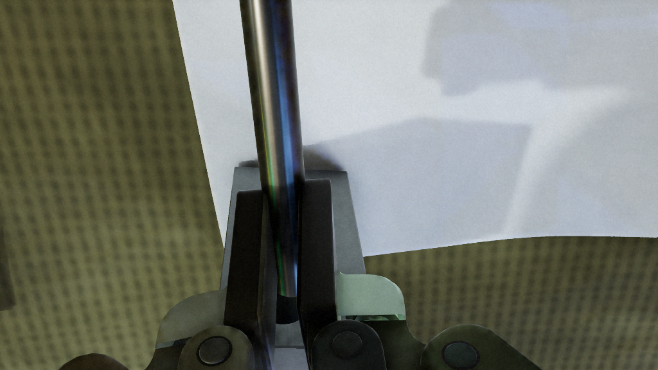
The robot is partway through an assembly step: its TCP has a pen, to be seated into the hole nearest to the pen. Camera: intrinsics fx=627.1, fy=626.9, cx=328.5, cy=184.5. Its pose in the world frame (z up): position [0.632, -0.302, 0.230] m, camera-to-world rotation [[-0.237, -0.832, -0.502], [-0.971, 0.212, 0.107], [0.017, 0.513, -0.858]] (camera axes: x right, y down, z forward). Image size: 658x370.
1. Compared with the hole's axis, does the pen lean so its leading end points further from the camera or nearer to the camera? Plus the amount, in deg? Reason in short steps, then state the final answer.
Leading end at (293,286)
50 mm back along its center line: (274,90)
If it were straight, that would be at (306,91)
The difference has a component of 0.4 px further from the camera
At about 1.94 px/mm, that's 0.4 / 1.94 = 0.2 mm
Its rear end leans asin(0.2 / 50) = 0° that way
=> 0°

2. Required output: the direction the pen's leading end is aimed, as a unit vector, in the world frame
[-0.98, 0.19, 0.00]

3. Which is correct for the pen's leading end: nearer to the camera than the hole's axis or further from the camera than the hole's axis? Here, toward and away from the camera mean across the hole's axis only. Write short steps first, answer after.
Leading end at (293,286), hole at (282,307)
Gap along the axis ≈ 10.8 mm
Pushed straight in, it lands at (290,319)
Its miss has a component of 11.8 px nearer to the camera
Scale that way ≈ 2.75 px/mm
Offset = 11.8 / 2.75 = 4.3 mm
=> nearer

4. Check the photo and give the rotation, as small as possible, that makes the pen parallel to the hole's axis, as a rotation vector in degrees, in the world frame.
[0, 0, -7]

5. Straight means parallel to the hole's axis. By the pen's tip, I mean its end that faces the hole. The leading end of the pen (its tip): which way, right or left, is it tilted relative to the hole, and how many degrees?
Right, 7°

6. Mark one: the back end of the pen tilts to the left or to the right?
left

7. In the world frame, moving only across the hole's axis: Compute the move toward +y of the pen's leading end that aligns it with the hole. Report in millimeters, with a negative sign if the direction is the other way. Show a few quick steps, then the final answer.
Move to the right ≈ -2.3 mm, along [-0.32, -0.95, 0.00]
Move further from the camera ≈ 4.3 mm, along [0.00, 0.00, -1.00]
y: -2.3 × -0.95 + 4.3 × 0.0 = 2.2 mm
=> +2.2

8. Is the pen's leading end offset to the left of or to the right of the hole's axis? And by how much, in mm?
2.3 mm right

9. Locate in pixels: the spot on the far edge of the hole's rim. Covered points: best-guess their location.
(283,292)

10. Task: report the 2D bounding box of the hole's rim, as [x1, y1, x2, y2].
[258, 292, 305, 324]

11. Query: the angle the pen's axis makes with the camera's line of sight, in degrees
51

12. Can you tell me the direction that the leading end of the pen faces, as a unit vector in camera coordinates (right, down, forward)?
[0.05, 0.86, 0.51]

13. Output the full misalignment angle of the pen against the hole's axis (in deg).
7
